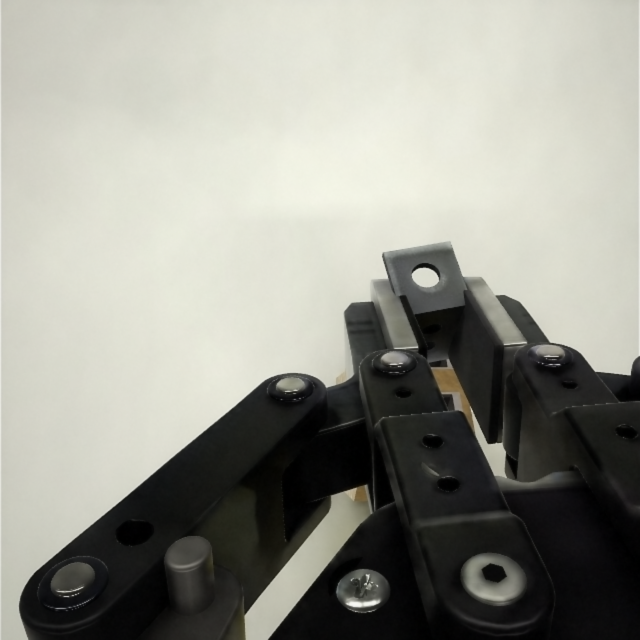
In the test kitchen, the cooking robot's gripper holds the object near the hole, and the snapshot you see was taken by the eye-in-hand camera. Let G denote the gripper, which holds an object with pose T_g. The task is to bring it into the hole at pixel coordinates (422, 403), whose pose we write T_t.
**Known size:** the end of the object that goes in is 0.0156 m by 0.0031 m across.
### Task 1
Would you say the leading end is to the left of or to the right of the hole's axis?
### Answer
Left
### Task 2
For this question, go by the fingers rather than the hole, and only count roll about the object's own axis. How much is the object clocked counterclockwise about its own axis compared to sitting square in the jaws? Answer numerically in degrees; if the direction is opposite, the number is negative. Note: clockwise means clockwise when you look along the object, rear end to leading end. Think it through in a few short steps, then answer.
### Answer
Across its leading end, its midline runs from (388, 364) to (450, 353)
Square in the fingers, that would run from (387, 360) to (451, 356)
So it's rolled about 8° counterclockwise
Answer: 8
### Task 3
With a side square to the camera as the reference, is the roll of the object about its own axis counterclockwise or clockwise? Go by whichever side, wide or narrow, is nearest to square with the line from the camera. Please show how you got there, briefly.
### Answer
Across its leading end, its midline runs from (388, 364) to (450, 353)
Square to the camera, that would run from (388, 349) to (450, 367)
So it's rolled about 30° counterclockwise
Answer: Counterclockwise
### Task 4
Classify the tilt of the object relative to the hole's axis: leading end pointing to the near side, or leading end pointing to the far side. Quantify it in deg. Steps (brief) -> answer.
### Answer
Leading end at (419, 358)
20 mm back along its center line: (431, 319)
If it were straight, that would be at (433, 310)
The difference has a component of 8.9 px to the near side
At about 3.58 px/mm, that's 8.9 / 3.58 = 2.5 mm
Its rear end leans asin(2.5 / 20) = 7° that way, so its leading end points to the far side
Answer: 7° to the far side
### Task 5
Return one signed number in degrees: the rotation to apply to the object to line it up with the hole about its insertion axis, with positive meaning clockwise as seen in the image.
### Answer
9
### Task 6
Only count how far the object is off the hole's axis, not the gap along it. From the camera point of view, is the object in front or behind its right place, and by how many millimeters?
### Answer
In front, 6.0 mm
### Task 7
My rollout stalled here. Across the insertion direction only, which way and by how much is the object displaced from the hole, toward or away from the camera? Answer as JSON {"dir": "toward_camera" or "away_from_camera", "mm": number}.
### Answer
{"dir": "toward_camera", "mm": 6.0}
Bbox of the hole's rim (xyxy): [389, 394, 455, 412]
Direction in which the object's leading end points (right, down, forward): [-0.01, 0.48, 0.88]
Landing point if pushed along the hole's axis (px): (402, 416)
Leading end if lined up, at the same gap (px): (441, 344)
